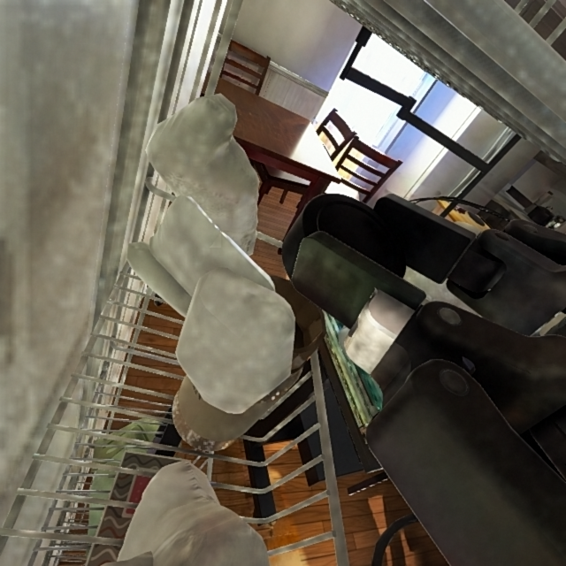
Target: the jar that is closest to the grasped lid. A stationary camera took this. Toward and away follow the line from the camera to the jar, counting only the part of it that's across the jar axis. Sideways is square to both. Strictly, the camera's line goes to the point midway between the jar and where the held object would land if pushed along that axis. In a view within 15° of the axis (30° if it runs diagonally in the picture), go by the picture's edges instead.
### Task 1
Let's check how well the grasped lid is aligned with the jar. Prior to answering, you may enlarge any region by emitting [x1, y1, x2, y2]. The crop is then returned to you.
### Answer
[180, 200, 380, 400]
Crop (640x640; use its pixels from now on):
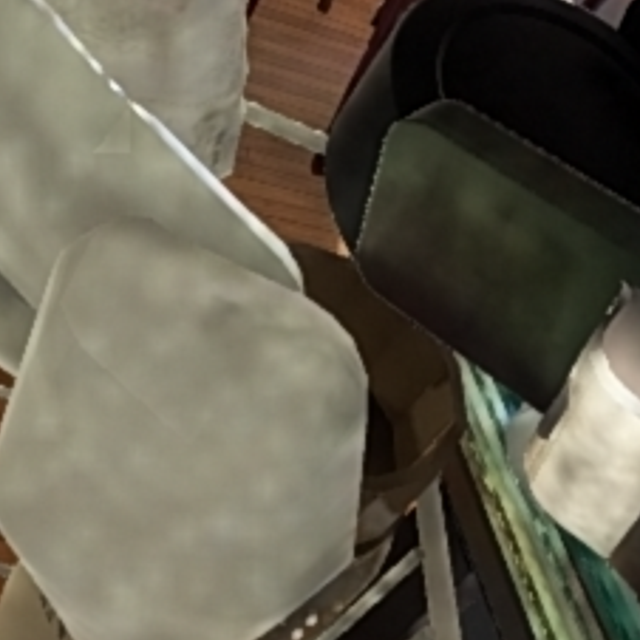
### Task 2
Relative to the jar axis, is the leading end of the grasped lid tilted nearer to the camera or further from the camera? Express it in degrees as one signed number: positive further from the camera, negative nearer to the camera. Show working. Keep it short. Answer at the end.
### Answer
If it were straight, the grasped lid would be seen about 59° from end-on
It's seen about 49° from end-on
Its top leans 59 - 49 = 10° nearer to the camera, so its leading end points further from the camera
Answer: 10
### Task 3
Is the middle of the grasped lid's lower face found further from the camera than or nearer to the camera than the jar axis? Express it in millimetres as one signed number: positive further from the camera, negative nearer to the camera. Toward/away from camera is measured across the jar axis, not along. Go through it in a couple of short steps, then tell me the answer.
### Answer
Leading end at x=482, y=211, jar at x=336, y=354
Gap along the axis ≈ 20.3 mm
Pushed straight on, it lands at x=405, y=311
Its miss has a component of 76.0 px further from the camera
Scale that way ≈ 4.82 px/mm
Offset = 76.0 / 4.82 = 15.8 mm
Answer: 15.8
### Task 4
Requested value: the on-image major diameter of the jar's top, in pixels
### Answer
304
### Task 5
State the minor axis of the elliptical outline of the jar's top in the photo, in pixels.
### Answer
204
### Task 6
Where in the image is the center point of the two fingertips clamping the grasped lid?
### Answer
x=510, y=97
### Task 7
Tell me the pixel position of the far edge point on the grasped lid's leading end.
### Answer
x=547, y=127
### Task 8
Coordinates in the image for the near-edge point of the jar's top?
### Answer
x=264, y=447
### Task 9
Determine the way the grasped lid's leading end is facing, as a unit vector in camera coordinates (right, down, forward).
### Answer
[-0.40, 0.51, 0.76]
